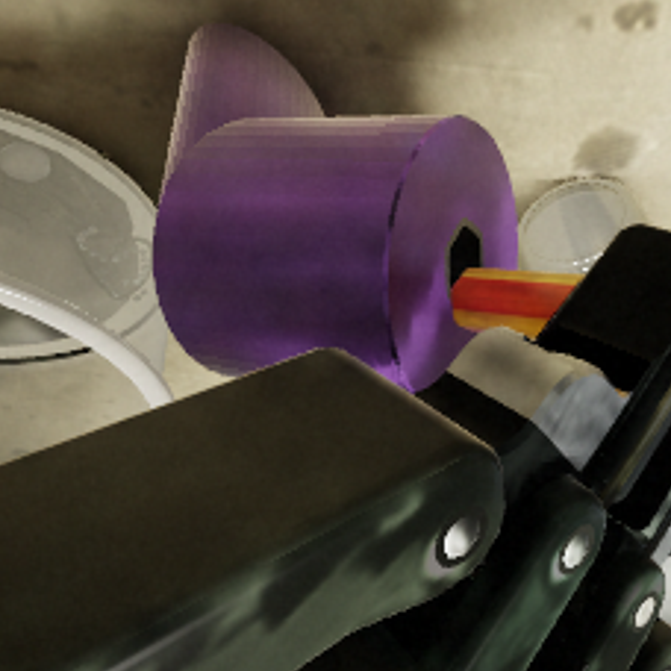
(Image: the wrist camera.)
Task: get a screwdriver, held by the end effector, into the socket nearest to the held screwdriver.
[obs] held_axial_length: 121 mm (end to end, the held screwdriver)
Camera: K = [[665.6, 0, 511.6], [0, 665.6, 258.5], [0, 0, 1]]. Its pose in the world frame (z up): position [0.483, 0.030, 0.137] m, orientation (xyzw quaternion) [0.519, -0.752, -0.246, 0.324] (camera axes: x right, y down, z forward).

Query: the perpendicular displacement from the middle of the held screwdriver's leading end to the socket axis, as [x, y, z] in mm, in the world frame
[2.3, -3.2, -5.5]
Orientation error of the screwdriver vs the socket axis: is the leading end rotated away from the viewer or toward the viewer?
Away
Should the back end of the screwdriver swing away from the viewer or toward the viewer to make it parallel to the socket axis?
Away
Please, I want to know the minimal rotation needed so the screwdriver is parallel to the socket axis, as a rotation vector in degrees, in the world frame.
[8, -6, -10]
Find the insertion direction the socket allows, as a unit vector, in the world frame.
[0.00, 0.86, -0.51]
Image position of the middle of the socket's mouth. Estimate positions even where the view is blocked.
x=465, y=264
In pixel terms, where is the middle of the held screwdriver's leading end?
x=467, y=299
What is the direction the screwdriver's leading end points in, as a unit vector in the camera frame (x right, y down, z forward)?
[-0.81, -0.04, 0.58]
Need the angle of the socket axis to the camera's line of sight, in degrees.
65°
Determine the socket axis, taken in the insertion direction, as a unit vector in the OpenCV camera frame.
[-0.93, -0.06, 0.37]
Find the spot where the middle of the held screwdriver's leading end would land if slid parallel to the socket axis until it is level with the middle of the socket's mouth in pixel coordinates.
x=458, y=298
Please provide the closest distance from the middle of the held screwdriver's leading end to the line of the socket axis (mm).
6.7 mm
